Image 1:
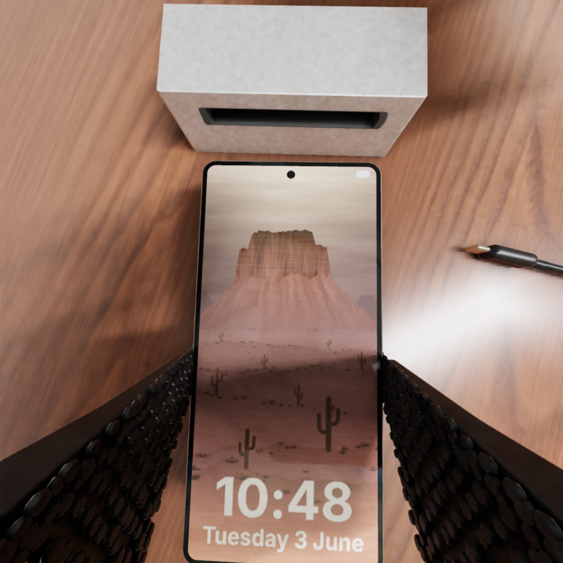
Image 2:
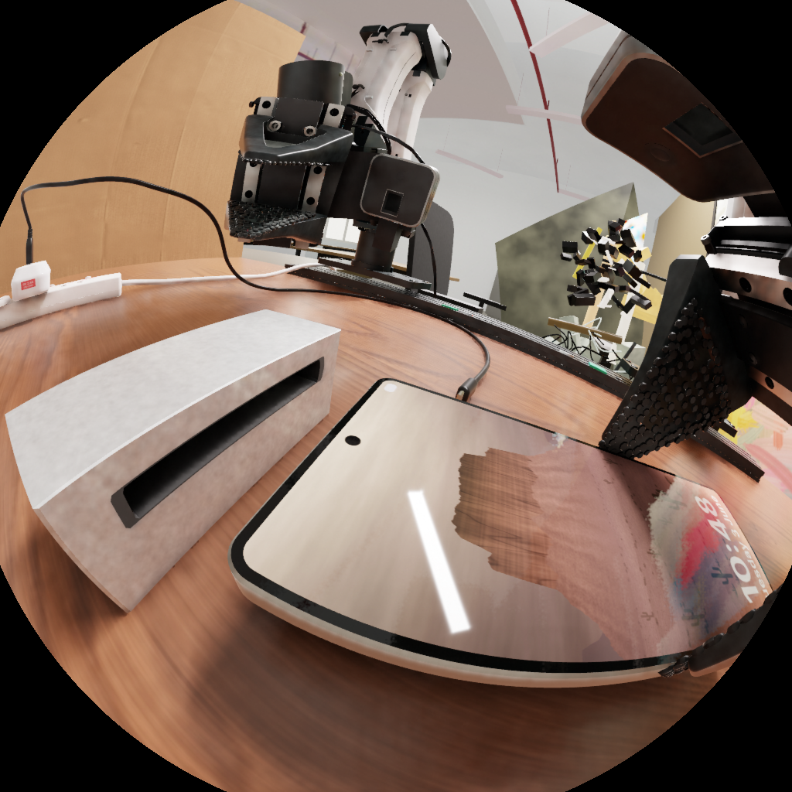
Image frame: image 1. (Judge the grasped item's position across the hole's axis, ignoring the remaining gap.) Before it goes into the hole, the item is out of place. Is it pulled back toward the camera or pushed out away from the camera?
Pulled back

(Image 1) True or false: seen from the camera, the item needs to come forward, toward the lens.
False

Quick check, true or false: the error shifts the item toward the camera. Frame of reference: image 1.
True
